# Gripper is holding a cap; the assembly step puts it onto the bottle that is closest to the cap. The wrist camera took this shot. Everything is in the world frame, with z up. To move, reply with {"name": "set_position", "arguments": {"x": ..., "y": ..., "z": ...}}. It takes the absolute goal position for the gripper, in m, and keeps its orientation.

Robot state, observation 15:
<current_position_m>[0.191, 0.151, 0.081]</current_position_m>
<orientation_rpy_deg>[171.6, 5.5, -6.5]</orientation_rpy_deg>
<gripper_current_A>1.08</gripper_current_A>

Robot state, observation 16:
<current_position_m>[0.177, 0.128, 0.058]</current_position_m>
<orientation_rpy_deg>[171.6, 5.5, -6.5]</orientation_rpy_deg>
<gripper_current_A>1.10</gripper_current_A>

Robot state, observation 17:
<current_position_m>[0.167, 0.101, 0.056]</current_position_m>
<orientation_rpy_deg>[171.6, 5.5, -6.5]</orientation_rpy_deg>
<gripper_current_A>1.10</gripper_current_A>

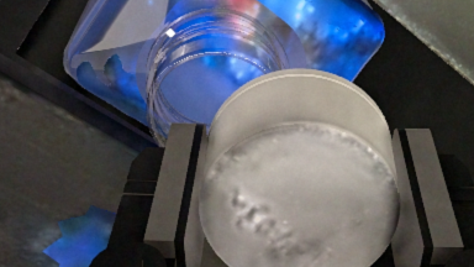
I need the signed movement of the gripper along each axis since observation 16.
[-0.010, -0.027, -0.002]
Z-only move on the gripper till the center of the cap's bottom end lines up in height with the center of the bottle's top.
{"name": "set_position", "arguments": {"x": 0.167, "y": 0.101, "z": 0.038}}
